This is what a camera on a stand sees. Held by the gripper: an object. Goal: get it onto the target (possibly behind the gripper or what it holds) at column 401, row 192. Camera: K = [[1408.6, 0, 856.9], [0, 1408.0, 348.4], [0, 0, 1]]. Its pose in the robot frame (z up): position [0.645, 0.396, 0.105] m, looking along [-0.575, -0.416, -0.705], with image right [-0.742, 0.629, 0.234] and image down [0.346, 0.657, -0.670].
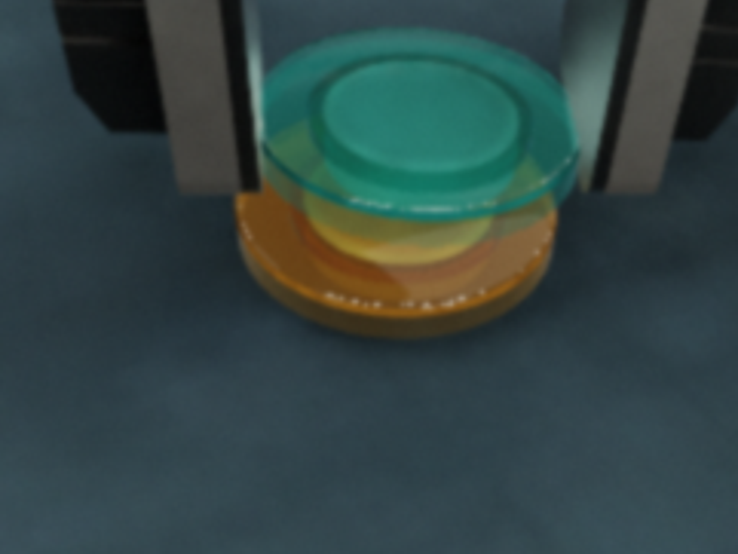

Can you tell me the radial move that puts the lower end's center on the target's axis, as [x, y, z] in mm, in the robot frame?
[2.6, 1.0, 0.0]

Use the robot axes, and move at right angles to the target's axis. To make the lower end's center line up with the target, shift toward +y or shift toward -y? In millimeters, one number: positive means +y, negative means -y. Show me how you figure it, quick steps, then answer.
Move to the right ≈ -1.8 mm, along [-0.88, 0.48, 0.00]
Move away from the viewer ≈ -2.1 mm, along [-0.48, -0.88, 0.00]
y: -1.8 × 0.48 + -2.1 × -0.88 = 1.0 mm
So: 1.0

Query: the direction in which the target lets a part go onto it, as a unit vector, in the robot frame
[0.00, 0.00, -1.00]

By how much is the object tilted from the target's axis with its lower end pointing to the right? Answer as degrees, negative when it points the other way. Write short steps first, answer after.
Lower end at [421, 158]
10 mm back along its center line: [424, 73]
If it were straight, that would be at [423, 76]
The difference has a component of 0.8 px to the right
At about 11.15 px/mm, that's 0.8 / 11.15 = 0.1 mm
Its top leans asin(0.1 / 10) = 1° that way, so its lower end points to the left
So: -1

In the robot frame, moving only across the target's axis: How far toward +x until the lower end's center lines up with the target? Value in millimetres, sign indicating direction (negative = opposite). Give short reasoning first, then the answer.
Move to the right ≈ -1.8 mm, along [-0.88, 0.48, 0.00]
Move away from the viewer ≈ -2.1 mm, along [-0.48, -0.88, 0.00]
x: -1.8 × -0.88 + -2.1 × -0.48 = 2.6 mm
So: 2.6

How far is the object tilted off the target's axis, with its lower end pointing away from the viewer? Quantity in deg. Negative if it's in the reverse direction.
-3

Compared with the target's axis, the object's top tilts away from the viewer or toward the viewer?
Away

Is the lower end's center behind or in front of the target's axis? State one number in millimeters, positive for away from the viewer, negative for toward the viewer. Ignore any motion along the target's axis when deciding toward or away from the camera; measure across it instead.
2.1

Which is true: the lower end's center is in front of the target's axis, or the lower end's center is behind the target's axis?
Behind

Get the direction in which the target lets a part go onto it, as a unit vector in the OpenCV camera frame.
[-0.23, 0.67, 0.70]

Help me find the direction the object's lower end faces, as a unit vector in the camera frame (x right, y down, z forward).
[-0.23, 0.71, 0.66]

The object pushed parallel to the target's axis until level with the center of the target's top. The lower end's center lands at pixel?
[421, 179]
